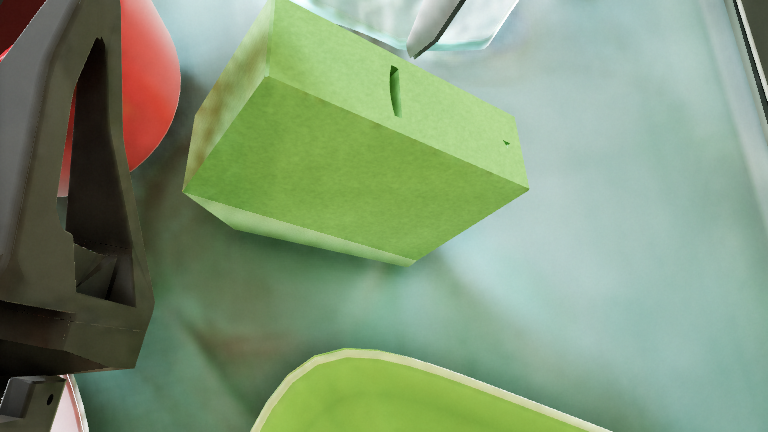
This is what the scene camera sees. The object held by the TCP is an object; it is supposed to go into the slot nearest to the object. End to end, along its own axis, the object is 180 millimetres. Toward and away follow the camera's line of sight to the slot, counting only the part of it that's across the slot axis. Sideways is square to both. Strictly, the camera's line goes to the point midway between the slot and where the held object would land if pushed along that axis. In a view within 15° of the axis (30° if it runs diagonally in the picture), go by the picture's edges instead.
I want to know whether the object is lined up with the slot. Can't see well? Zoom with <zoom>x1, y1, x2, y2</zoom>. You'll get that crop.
<zoom>280, 0, 460, 180</zoom>
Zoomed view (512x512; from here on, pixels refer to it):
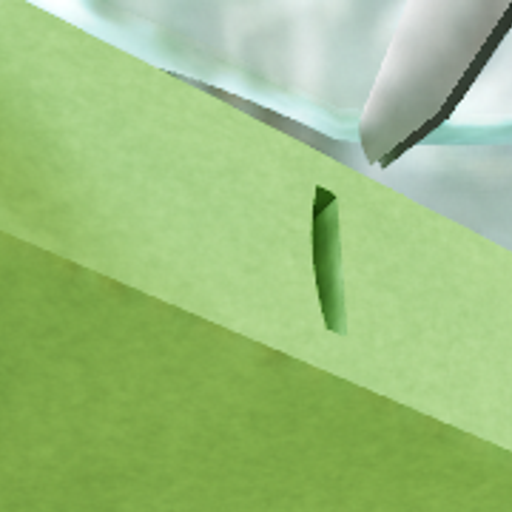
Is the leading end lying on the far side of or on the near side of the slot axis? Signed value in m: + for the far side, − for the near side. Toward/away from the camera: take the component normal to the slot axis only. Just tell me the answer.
-0.0053
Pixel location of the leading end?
[368, 139]
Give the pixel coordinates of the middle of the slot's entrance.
[327, 257]
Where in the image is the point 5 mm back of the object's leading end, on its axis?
[402, 88]
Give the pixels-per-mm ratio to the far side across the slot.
7.0
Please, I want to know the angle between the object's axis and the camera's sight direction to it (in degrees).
57.9
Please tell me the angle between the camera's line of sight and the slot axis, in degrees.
55.7
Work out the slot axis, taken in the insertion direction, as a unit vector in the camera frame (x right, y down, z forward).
[-0.58, 0.44, 0.68]
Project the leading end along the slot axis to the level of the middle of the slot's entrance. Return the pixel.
[265, 248]
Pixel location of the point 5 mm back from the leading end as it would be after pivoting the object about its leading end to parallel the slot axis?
[411, 95]
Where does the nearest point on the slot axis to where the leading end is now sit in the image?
[431, 153]
